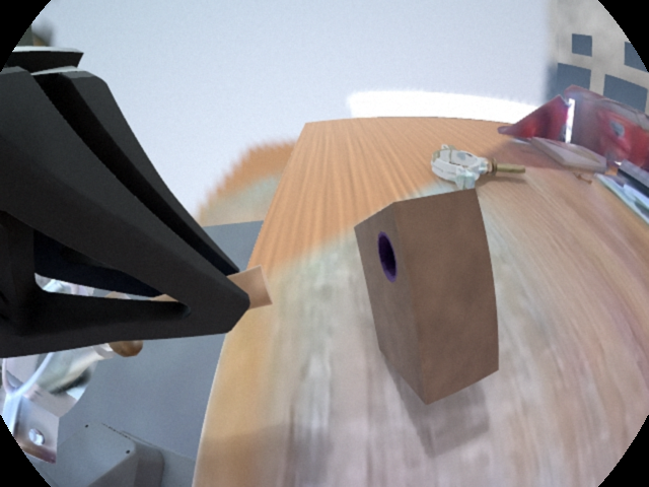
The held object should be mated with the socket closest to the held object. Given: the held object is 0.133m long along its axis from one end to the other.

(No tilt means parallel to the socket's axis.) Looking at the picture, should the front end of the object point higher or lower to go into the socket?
lower

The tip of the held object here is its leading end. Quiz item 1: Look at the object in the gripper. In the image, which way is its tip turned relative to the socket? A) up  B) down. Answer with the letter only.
A

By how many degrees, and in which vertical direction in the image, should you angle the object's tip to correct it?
5° down

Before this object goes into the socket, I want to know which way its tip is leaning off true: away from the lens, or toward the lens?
Away from the lens

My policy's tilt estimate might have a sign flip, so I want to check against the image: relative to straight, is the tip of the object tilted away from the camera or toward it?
The tip is tilted away from the camera.

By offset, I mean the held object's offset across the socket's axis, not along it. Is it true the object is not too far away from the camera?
Yes

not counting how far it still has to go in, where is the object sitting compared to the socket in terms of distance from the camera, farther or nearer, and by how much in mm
nearer, 5.8 mm
